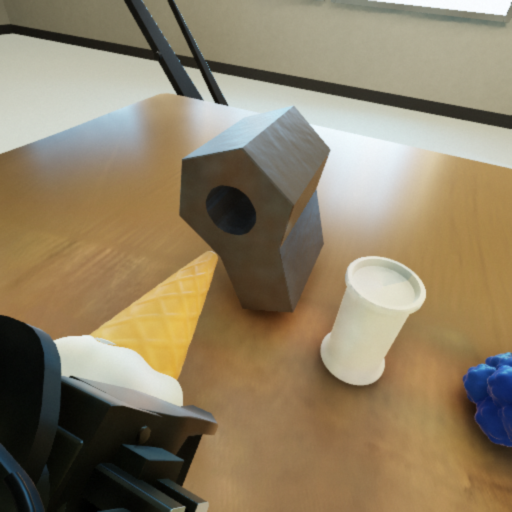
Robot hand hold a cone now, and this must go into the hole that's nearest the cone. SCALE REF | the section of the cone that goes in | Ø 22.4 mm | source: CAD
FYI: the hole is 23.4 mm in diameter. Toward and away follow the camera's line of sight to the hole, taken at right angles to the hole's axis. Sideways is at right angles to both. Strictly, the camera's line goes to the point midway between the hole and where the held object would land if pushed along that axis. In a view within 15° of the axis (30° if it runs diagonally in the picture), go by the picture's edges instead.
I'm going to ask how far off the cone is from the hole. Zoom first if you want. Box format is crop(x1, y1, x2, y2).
crop(80, 140, 340, 400)
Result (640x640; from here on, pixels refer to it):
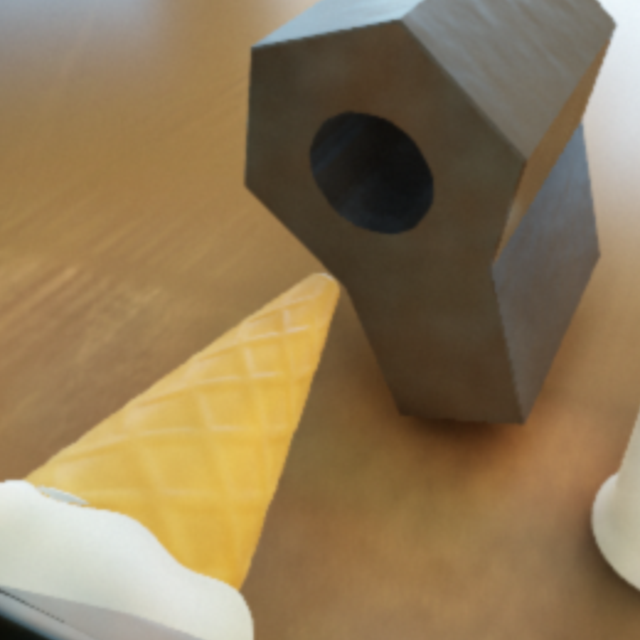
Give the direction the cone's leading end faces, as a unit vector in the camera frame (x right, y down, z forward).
[0.37, -0.62, 0.69]
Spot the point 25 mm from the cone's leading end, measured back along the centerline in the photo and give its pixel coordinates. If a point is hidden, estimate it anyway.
[244, 393]
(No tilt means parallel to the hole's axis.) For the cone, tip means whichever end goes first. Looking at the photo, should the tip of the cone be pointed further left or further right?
It should be pointed further right.
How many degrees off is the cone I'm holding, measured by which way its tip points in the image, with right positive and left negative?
-3°
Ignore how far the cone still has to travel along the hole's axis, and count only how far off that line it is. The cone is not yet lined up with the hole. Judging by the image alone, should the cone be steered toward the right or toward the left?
Toward the left
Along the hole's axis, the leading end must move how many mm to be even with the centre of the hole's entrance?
18.6 mm
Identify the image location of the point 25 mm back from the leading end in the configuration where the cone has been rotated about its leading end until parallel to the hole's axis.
[240, 385]
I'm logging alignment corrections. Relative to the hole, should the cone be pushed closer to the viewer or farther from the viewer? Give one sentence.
It should be pushed closer to the viewer.
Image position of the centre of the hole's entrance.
[370, 175]
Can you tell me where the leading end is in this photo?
[328, 281]
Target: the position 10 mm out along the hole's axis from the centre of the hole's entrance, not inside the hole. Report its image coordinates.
[342, 205]
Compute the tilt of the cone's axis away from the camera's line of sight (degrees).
50
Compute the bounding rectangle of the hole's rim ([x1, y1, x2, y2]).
[309, 111, 433, 234]
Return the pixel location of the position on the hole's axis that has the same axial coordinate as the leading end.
[316, 233]
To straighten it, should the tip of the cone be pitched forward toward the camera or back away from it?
The tip should be pitched back away from the camera.
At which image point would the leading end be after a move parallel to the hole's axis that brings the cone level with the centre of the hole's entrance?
[379, 220]
